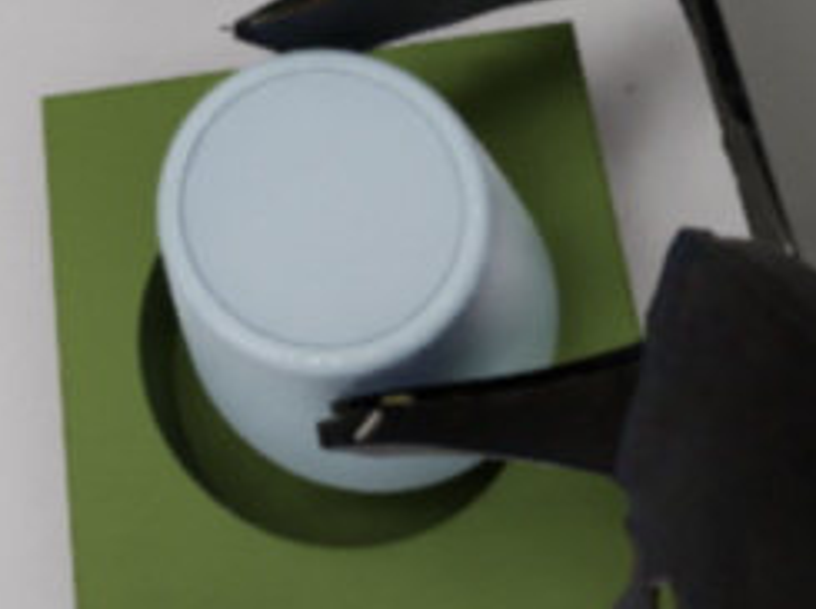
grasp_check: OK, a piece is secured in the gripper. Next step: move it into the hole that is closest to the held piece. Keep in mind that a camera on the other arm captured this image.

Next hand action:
Move the piece 8 mm left and 7 mm down in the image. Then slide it straight in.
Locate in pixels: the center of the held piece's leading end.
(364, 299)
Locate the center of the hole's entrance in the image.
(331, 338)
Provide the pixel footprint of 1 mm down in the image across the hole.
5.0
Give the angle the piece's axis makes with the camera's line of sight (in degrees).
12
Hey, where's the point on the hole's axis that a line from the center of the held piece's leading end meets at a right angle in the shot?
(330, 337)
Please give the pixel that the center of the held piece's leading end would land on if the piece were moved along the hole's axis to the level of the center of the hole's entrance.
(365, 300)
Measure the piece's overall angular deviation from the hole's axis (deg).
1
